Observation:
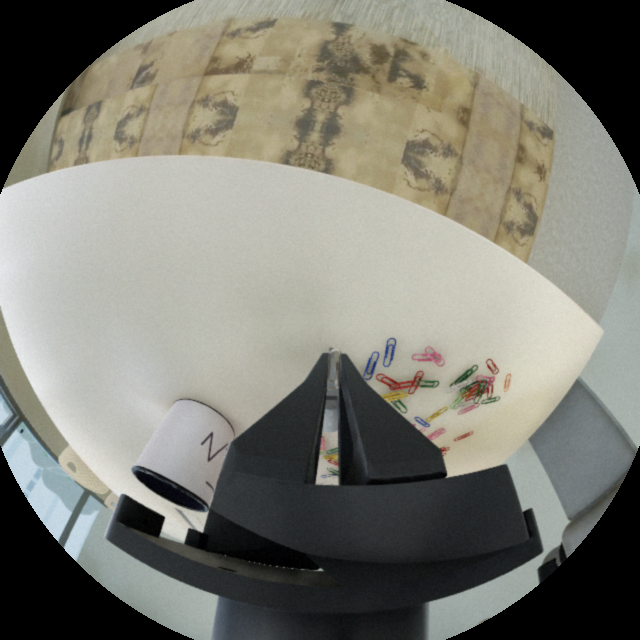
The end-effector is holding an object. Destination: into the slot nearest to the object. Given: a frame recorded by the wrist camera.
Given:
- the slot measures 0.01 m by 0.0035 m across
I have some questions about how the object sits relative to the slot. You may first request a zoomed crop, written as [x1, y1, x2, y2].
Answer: [260, 340, 360, 440]
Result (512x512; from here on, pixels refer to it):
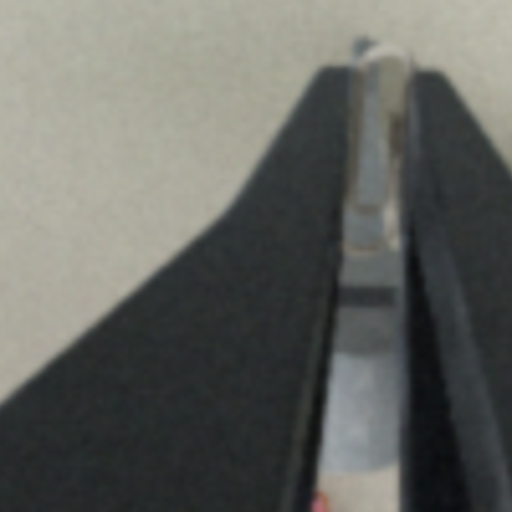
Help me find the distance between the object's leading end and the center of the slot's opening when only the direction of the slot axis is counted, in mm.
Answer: 7.5
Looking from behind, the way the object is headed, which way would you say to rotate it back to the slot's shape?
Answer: Clockwise.
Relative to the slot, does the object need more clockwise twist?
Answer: Yes.
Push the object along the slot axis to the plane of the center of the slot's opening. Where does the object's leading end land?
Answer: x=362, y=301
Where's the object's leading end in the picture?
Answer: x=365, y=253
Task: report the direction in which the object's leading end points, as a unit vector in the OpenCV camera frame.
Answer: [-0.03, 0.89, 0.45]
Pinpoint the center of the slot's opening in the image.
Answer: x=360, y=296
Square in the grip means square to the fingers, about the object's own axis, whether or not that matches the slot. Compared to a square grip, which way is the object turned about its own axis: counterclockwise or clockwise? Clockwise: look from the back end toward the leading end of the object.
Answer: Counterclockwise
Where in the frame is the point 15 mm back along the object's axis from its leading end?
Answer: x=374, y=145
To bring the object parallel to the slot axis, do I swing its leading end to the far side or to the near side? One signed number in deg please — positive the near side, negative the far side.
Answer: 0
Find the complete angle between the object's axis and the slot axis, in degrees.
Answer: 1
